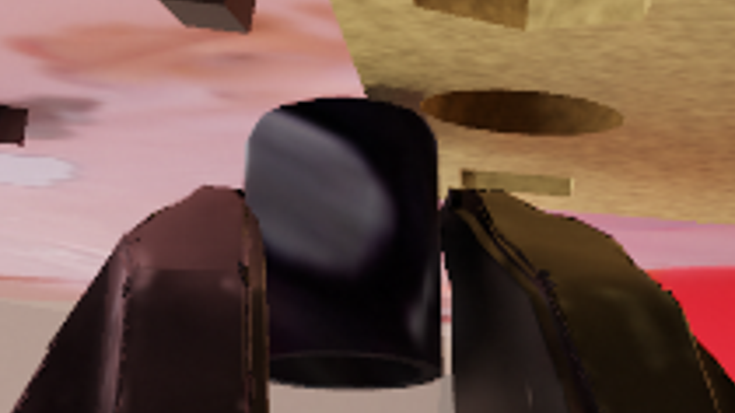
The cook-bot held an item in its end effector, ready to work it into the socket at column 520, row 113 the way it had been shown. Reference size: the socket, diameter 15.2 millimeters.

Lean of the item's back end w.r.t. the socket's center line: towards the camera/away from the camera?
towards

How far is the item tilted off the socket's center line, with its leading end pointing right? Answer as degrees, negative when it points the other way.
-5
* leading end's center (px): (341, 111)
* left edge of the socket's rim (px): (418, 105)
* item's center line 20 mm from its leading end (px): (340, 372)
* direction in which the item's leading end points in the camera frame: [0.04, -0.92, 0.38]
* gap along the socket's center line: 1.3 mm
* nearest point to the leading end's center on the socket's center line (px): (519, 130)
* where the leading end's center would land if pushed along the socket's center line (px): (343, 94)
